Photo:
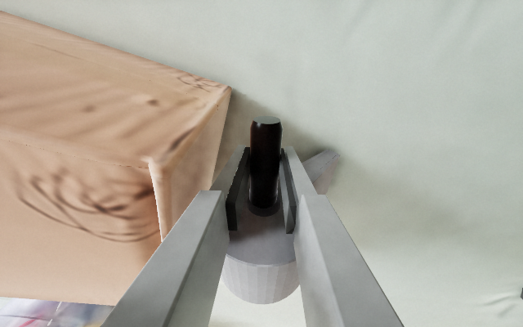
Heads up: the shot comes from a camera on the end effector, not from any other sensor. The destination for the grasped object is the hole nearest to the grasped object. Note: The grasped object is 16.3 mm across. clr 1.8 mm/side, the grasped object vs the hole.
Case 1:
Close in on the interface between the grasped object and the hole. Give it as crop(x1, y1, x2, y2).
crop(170, 80, 340, 250)
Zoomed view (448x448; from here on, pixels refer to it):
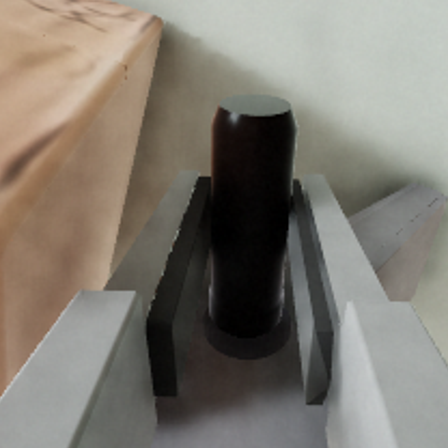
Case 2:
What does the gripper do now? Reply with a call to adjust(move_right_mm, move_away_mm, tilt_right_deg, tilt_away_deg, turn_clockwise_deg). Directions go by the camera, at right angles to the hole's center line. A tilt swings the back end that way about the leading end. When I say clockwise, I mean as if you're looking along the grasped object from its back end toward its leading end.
adjust(0.4, -3.2, 0, -2, 0)
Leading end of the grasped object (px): (245, 309)
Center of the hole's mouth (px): (247, 322)
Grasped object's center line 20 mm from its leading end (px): (249, 237)
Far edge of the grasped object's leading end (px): (246, 285)
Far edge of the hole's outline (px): (248, 290)
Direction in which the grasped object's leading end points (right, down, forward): [-0.03, 0.84, 0.53]
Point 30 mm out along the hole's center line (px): (251, 207)
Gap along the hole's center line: 0.4 mm
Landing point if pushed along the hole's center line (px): (245, 311)
